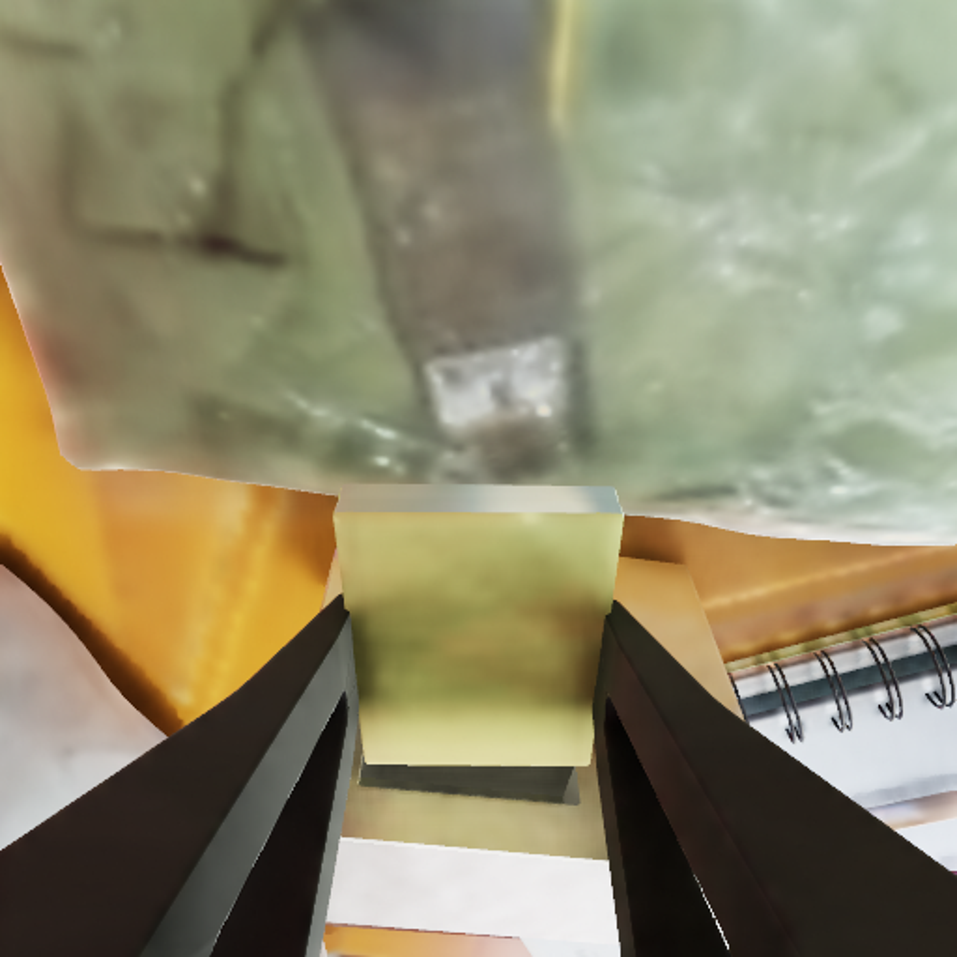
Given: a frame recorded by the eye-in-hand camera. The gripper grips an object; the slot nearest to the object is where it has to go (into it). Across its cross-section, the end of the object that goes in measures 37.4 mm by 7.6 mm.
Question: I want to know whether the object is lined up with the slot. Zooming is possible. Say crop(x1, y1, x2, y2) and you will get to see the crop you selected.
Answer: crop(240, 420, 720, 900)
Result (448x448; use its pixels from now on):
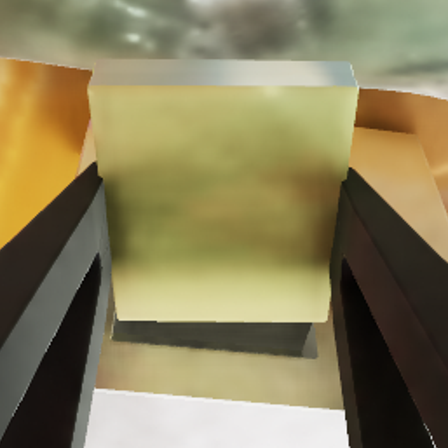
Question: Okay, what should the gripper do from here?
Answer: Tilt the object's tail end 9 degrees to the right, pivoting on its leading end. Then guide it straight in.
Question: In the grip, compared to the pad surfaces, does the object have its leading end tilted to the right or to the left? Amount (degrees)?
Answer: 1 degree right
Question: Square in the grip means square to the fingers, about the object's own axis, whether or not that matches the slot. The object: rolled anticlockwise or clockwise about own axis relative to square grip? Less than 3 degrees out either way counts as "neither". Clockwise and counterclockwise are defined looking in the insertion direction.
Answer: neither
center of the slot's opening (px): (215,329)
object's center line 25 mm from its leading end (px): (223,205)
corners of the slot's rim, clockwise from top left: (116,299), (313,319), (318,360), (109,340)
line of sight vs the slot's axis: 36 degrees
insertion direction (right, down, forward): [-0.16, 0.83, 0.54]
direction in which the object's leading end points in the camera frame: [-0.01, 0.85, 0.53]
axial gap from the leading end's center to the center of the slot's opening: 7.2 mm
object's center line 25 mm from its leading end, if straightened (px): (246,209)
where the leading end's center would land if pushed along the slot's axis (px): (216,330)
